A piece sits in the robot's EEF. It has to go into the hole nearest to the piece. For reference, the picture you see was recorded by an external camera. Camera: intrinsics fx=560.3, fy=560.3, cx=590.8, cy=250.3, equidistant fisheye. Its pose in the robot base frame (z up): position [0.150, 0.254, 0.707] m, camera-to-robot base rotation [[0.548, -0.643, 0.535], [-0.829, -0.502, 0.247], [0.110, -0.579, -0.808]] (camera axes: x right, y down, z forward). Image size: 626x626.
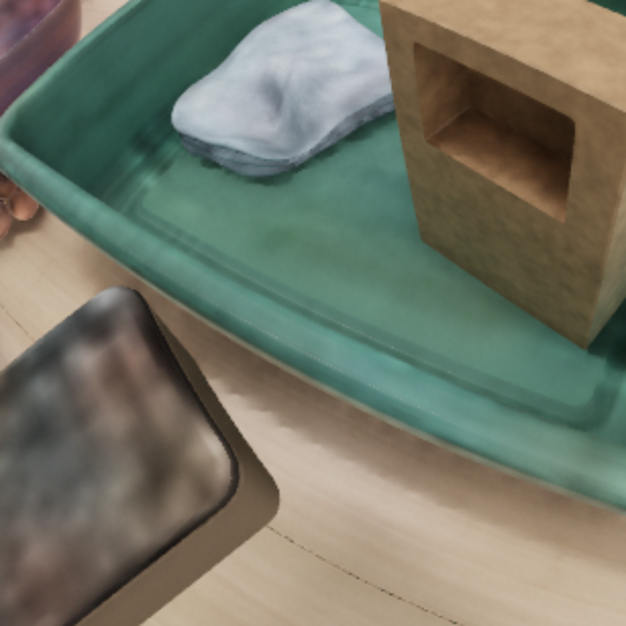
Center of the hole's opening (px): (487,131)
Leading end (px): (207,394)
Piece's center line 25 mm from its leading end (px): (121,462)
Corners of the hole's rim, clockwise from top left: (411,40), (576,120), (564,224), (424,141)
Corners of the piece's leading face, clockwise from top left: (133,279), (187,347), (285,493), (241,464)
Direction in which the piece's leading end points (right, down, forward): [0.64, -0.52, 0.57]
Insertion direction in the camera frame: [0.55, -0.64, 0.54]
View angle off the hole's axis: 57°
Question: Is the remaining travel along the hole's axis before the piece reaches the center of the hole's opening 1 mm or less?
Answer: No
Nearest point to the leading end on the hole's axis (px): (206,393)
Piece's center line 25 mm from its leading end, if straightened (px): (133,477)
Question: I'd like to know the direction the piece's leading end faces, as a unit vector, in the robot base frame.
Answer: [0.99, -0.13, -0.09]
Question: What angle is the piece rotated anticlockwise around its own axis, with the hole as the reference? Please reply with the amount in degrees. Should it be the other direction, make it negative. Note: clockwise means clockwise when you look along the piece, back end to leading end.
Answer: -9
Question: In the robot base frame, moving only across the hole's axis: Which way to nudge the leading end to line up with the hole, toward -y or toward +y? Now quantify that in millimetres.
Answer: 0.2 mm +y
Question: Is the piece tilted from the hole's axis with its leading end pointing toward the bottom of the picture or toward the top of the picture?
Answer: Down
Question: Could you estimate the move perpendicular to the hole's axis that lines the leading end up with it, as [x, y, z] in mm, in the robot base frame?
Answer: [0.0, 0.2, 0.6]
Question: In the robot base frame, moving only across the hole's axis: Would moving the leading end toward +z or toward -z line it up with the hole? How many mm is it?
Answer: 0.6 mm +z
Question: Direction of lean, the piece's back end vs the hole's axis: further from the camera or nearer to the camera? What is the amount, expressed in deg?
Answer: 0°
